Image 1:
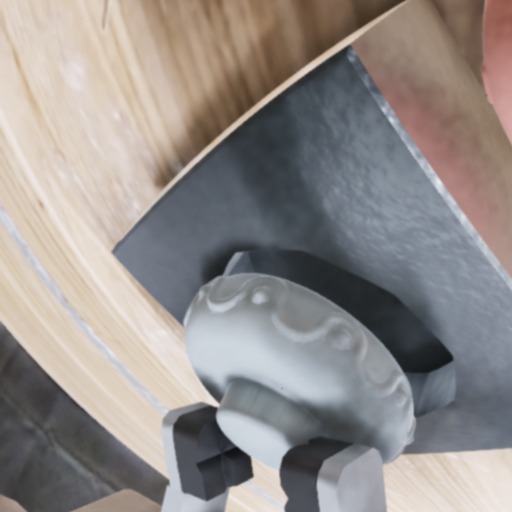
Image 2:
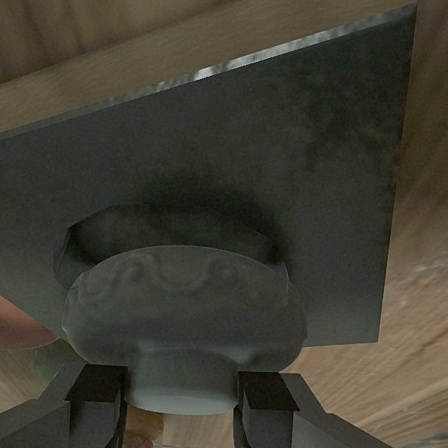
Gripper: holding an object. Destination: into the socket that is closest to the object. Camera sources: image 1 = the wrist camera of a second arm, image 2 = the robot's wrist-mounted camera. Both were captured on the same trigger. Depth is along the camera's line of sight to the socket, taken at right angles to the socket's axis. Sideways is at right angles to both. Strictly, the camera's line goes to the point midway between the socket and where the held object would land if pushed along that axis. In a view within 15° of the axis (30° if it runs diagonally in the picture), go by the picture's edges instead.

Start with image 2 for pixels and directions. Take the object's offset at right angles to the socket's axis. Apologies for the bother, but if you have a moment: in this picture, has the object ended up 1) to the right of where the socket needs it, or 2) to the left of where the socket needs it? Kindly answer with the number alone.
1
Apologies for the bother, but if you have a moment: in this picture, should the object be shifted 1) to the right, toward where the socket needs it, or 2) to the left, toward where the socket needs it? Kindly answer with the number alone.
2
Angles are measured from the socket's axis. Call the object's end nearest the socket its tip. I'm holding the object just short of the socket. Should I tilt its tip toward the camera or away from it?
Away from the camera.
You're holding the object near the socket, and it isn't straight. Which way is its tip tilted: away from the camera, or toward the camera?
toward
